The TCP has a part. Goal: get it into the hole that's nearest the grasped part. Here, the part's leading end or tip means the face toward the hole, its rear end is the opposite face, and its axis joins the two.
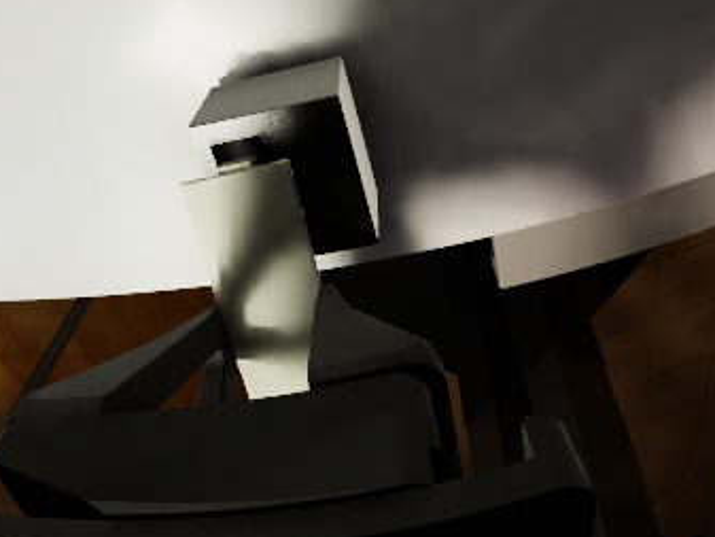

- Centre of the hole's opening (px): (240, 156)
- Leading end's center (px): (240, 164)
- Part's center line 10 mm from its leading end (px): (235, 175)
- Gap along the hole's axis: 1.0 mm
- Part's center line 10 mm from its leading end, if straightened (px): (233, 182)
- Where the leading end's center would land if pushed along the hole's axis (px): (241, 162)
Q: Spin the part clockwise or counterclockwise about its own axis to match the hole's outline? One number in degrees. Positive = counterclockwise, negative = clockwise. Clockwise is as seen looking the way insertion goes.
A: 1
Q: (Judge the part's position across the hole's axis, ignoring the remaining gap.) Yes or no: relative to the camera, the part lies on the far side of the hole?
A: Yes
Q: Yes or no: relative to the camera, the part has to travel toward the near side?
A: Yes
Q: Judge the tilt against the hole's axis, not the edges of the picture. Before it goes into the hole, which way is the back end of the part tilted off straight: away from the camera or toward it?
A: The back end is tilted 13° toward the camera.
